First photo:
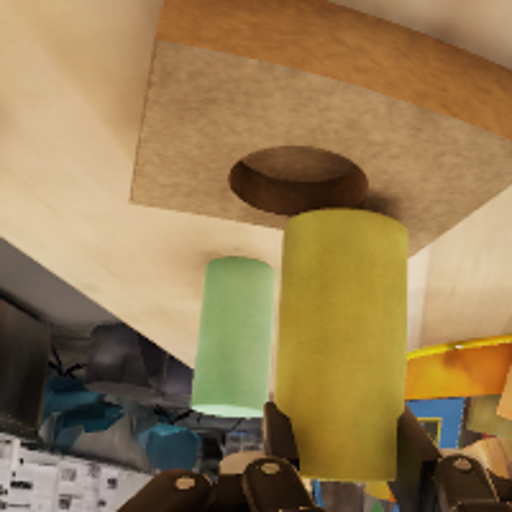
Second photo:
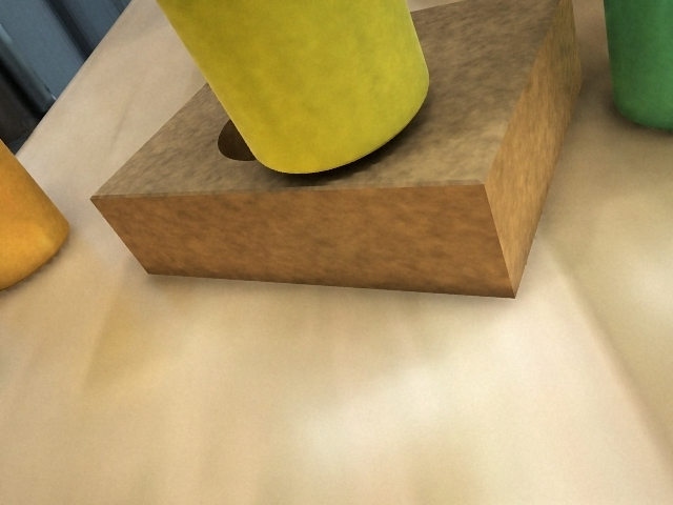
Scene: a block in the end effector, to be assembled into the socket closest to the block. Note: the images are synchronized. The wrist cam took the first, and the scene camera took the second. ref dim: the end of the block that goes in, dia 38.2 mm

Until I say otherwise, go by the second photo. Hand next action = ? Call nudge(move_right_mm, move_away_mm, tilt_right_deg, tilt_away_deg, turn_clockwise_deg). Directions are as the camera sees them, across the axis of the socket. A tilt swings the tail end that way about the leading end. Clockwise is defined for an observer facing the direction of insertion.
nudge(-8.5, 20.5, 2, 7, 0)
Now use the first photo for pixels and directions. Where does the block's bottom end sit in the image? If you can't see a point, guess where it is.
[345, 229]
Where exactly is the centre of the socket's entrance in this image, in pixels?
[298, 185]
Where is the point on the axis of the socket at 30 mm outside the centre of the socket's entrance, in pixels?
[293, 282]
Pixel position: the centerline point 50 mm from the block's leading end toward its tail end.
[339, 393]
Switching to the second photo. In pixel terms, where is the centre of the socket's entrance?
[294, 109]
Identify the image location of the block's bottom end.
[337, 108]
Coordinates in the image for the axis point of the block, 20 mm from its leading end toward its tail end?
[295, 19]
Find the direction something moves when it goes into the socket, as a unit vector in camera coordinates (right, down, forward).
[0.36, 0.72, 0.59]
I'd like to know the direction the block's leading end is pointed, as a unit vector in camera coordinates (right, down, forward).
[0.37, 0.62, 0.69]
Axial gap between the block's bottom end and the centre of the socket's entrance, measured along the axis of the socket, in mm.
4.9 mm
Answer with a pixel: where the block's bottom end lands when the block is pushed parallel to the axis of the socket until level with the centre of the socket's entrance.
[345, 129]
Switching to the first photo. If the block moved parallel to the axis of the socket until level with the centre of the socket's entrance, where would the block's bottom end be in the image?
[345, 215]
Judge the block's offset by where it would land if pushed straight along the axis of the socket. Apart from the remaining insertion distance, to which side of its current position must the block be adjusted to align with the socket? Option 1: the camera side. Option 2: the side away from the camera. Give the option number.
1
